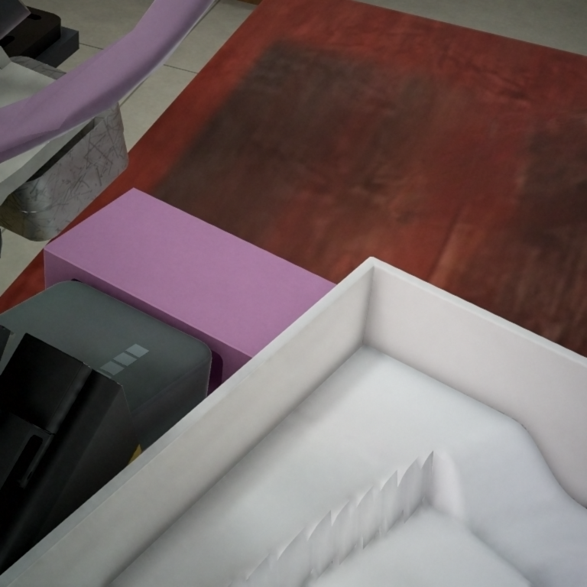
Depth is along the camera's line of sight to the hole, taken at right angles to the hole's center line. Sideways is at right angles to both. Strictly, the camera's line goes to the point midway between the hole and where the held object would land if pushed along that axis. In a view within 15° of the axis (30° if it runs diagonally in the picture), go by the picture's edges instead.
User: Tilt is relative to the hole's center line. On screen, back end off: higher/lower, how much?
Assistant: Higher, 4°
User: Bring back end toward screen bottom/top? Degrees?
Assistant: Toward screen bottom, 4°
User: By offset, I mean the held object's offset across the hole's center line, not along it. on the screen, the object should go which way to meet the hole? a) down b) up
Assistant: a
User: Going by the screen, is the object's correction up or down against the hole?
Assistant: The correction is down on the screen.
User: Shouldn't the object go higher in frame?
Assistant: No
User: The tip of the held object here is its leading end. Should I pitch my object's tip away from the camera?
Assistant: No.
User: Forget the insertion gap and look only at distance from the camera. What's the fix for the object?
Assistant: Move it away from the camera.
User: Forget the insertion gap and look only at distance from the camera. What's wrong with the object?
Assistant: Too close to the camera.
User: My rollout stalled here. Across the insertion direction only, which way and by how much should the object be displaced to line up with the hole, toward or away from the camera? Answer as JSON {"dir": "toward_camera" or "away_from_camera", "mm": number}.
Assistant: {"dir": "away_from_camera", "mm": 3}
